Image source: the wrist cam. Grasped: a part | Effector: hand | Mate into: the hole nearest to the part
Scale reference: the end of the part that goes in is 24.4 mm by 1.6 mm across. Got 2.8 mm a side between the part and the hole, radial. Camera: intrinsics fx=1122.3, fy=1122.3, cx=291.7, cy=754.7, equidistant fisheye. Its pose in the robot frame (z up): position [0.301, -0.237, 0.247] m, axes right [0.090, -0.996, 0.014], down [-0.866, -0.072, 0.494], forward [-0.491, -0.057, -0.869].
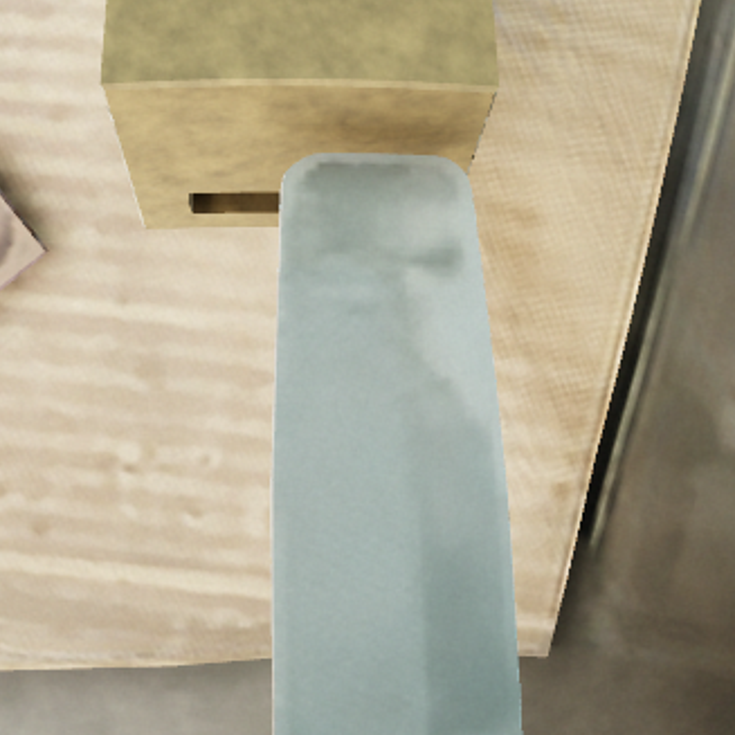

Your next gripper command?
Swing the part's tail end 11° further from the camera, pivoting on its leading end. Move the part 10.7 mm to the left and 19.9 mm further from the camera. Then guide it straight in.

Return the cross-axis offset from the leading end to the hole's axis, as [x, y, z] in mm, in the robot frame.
[-9.9, 8.8, -18.3]

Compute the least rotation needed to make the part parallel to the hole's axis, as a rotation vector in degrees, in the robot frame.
[1, -11, 0]

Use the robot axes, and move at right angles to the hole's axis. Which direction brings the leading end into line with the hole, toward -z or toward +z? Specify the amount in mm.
-z, 18.3 mm

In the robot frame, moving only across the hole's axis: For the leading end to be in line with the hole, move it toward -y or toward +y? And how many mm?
+y, 8.8 mm

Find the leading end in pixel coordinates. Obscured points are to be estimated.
[377, 156]

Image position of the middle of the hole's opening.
[295, 202]

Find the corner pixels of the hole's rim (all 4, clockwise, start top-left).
[186, 193], [404, 194], [399, 214], [190, 213]

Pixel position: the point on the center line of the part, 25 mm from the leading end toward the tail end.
[387, 325]

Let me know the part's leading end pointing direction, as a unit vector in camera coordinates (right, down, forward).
[-0.01, -0.99, 0.14]

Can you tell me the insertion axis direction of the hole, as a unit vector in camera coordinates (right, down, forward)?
[0.00, -1.00, -0.05]

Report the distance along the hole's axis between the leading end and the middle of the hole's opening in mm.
2.8 mm

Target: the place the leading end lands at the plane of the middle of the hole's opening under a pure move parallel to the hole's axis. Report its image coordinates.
[377, 136]

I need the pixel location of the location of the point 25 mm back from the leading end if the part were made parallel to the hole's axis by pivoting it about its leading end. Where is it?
[381, 342]
